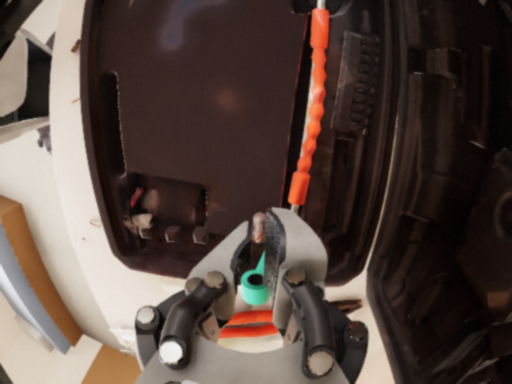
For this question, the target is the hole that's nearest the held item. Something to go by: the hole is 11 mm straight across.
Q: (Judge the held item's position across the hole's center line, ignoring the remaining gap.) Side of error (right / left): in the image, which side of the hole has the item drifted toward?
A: Right
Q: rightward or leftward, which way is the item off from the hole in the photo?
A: rightward
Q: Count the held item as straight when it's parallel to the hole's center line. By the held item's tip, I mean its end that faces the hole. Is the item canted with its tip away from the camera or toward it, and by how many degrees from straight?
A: Tip away from the camera, 20°
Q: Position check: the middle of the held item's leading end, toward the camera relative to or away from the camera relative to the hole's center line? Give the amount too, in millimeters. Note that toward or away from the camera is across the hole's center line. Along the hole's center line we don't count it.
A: Away, 1.6 mm
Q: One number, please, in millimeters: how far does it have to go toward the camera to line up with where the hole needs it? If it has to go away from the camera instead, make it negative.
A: +1.6 mm
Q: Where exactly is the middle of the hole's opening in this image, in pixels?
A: (256, 279)
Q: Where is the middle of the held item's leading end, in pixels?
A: (259, 238)
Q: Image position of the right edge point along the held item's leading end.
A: (266, 238)
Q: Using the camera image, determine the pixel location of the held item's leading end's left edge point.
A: (252, 238)
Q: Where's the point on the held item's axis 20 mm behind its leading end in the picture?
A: (259, 216)
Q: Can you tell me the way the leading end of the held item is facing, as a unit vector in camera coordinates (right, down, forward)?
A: [0.00, 0.75, 0.66]
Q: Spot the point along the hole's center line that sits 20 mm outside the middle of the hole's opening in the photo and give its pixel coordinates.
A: (256, 257)
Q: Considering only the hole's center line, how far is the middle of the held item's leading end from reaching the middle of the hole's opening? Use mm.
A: 33.6 mm
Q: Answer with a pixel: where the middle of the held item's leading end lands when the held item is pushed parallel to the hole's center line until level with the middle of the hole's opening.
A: (258, 277)
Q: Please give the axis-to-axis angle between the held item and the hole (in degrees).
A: 20°
